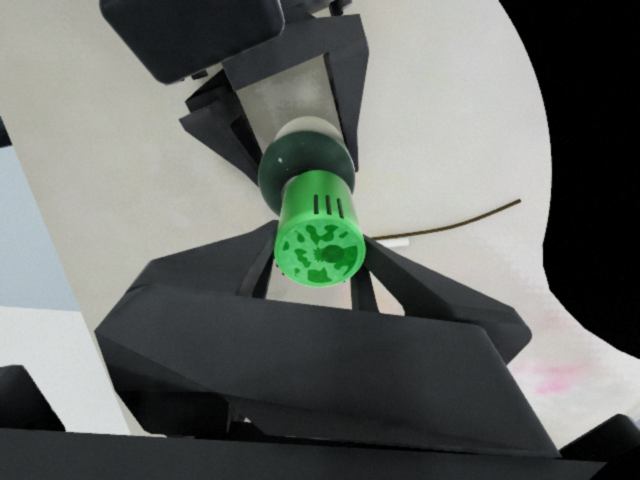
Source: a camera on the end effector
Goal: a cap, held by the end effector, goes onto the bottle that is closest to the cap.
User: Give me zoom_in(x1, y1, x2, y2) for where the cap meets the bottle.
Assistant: zoom_in(270, 160, 390, 280)
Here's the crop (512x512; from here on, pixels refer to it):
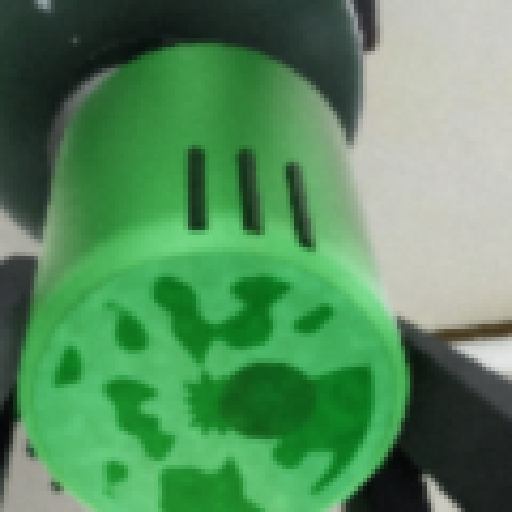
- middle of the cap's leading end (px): (203, 183)
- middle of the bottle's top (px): (150, 163)
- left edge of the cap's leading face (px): (55, 177)
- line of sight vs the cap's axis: 27.3 degrees
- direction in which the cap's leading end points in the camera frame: [-0.03, -0.57, 0.82]
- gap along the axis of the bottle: 2.6 mm
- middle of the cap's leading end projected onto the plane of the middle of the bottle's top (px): (203, 175)
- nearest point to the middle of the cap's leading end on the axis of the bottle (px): (149, 170)
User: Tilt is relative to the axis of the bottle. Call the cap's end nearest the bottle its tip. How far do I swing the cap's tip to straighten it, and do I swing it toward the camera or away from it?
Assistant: 5.0°, away from the camera
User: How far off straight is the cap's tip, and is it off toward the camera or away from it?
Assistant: 5.0°, toward the camera
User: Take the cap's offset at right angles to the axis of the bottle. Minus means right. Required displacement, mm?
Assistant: 6.8 mm
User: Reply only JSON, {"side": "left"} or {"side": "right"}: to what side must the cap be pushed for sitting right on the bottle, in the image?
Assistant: {"side": "left"}
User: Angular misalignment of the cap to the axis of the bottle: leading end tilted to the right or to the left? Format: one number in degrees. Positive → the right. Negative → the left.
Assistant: -1.4
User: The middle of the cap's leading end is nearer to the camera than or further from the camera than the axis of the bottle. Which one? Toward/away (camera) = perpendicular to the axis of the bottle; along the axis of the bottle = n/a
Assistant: further
